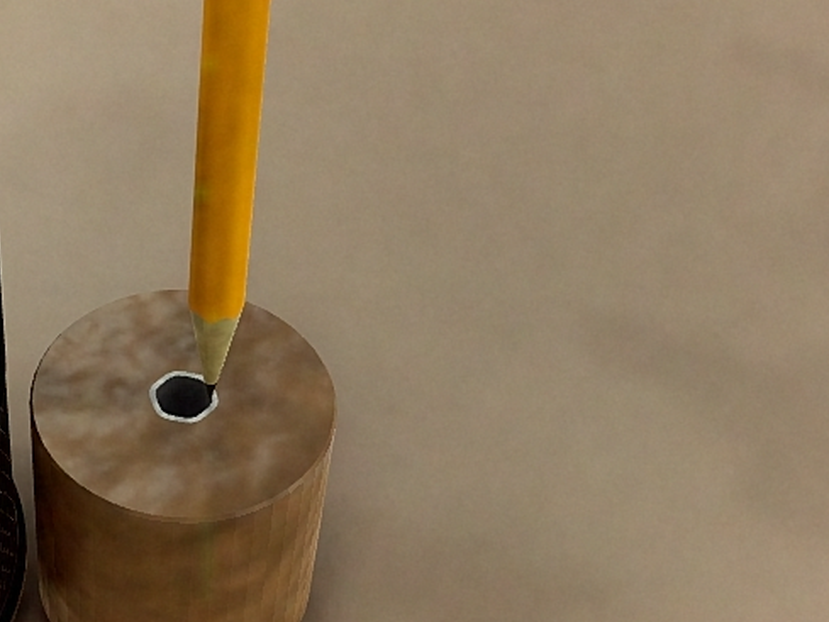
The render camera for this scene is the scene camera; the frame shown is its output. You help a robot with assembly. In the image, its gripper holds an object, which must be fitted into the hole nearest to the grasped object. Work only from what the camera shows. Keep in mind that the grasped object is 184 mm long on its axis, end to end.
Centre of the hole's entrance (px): (183, 396)
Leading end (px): (209, 396)
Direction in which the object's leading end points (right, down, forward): [-0.03, 0.70, 0.71]
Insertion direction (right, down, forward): [-0.03, 0.68, 0.73]
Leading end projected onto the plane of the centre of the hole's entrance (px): (208, 405)
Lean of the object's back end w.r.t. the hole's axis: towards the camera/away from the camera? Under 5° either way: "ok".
ok
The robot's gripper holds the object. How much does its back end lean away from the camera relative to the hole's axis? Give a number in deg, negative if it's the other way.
1
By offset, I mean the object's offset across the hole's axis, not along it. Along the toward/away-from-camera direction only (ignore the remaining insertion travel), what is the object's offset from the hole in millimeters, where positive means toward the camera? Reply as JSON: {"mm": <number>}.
{"mm": 1.4}
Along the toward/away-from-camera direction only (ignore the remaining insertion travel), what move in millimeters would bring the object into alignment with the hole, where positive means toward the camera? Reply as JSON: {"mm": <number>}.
{"mm": -1.4}
